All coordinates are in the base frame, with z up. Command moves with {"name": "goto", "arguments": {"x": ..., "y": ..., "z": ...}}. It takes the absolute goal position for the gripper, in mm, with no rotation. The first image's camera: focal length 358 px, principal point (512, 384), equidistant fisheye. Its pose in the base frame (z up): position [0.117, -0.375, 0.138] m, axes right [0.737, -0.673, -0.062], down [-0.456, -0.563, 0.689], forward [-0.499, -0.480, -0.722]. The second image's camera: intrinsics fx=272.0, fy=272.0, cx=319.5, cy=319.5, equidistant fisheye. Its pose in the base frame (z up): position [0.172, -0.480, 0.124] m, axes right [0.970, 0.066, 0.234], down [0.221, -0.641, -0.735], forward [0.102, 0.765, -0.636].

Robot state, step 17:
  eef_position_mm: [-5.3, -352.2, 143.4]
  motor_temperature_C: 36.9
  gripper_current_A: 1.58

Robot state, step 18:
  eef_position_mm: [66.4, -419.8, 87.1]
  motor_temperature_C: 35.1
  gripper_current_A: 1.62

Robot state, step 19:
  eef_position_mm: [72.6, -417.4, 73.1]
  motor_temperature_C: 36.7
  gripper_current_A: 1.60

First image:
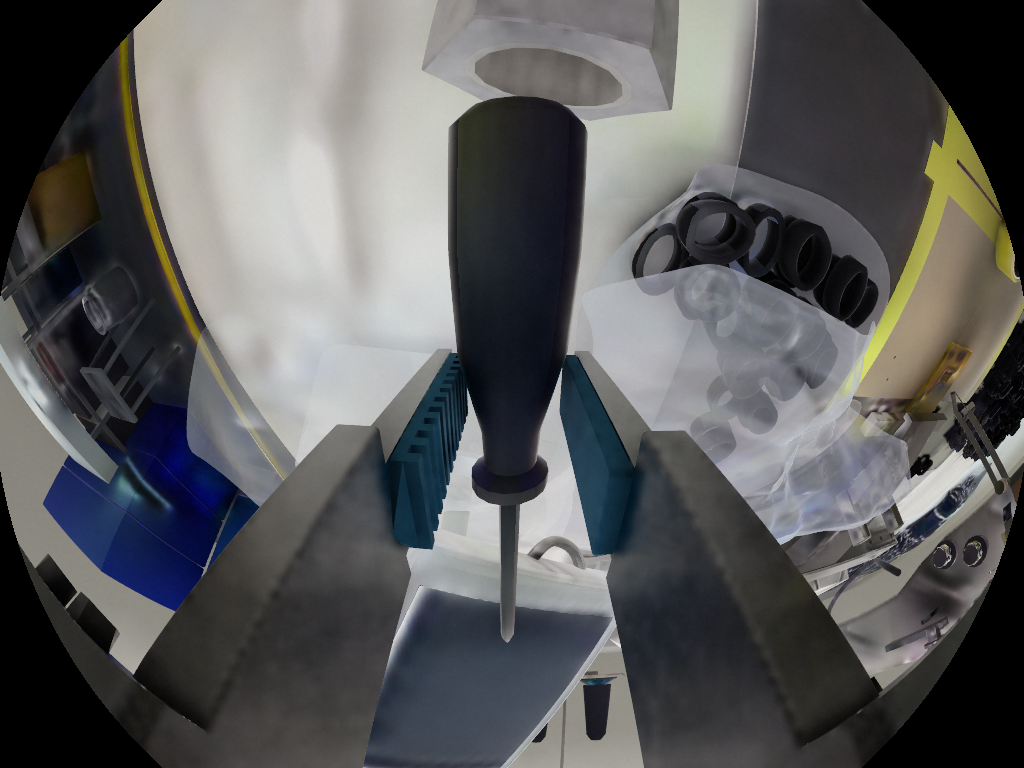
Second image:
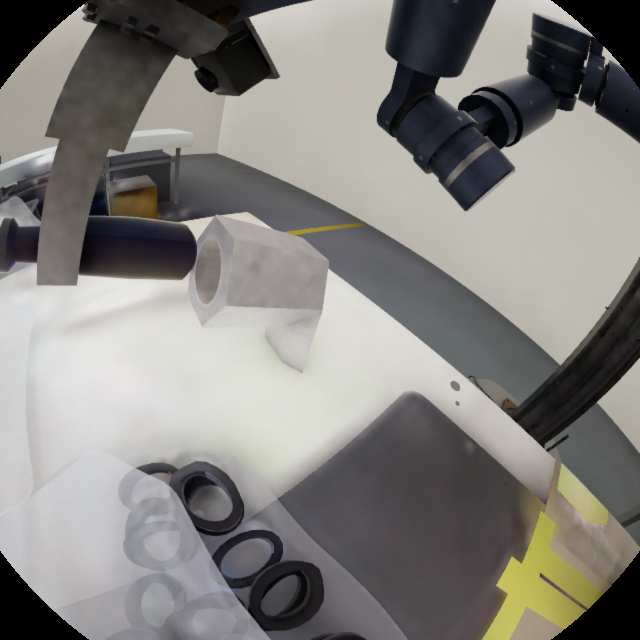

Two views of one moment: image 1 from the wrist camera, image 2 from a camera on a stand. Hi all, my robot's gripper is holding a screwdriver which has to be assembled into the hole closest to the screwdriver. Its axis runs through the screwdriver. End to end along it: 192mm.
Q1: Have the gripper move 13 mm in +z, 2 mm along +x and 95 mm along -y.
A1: {"name": "goto", "arguments": {"x": 74.6, "y": -512.4, "z": 86.1}}
